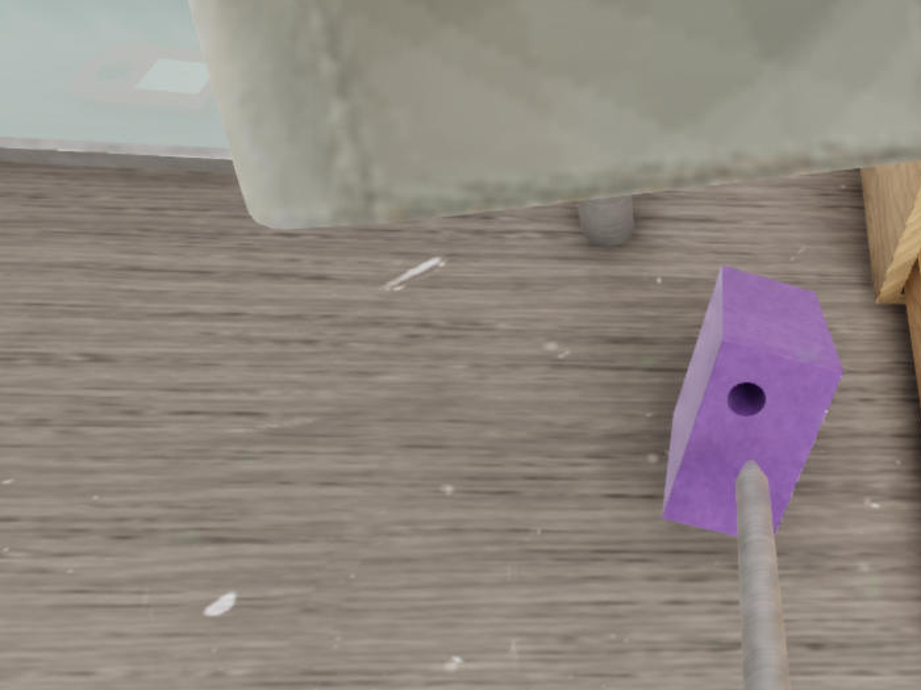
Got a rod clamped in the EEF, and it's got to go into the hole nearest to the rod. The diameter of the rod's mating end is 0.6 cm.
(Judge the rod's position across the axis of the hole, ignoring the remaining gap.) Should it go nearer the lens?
Yes
